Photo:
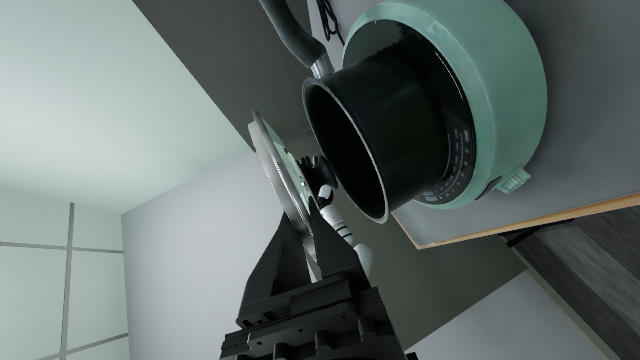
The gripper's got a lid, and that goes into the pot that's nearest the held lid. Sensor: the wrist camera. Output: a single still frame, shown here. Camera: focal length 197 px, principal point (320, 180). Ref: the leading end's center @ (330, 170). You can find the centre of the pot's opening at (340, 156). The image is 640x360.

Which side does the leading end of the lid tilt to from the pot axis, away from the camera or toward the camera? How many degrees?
Away, 1 degree

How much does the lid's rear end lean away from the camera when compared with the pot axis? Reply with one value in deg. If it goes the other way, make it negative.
-1

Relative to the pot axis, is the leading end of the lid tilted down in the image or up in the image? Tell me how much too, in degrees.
Down, 2 degrees

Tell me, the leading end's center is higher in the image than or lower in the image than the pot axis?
Lower

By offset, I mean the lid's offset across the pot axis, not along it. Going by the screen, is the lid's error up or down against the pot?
The error is down on the screen.

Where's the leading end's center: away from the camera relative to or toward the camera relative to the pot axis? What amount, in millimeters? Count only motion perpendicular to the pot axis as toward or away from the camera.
Unclear from this view: probably between 20.0 mm toward and 2.0 mm away. I'd look again from closer, or from another side.

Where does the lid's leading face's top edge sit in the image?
(323, 156)

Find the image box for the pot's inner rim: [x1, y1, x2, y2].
[306, 84, 385, 218]

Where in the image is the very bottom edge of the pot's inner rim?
(373, 218)

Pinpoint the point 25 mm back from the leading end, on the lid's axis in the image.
(312, 179)

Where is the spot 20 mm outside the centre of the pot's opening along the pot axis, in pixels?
(326, 164)

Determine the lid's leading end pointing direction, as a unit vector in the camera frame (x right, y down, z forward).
[0.89, -0.44, 0.12]

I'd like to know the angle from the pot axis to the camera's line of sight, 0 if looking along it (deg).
76 degrees

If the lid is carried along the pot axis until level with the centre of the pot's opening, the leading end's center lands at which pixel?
(344, 163)
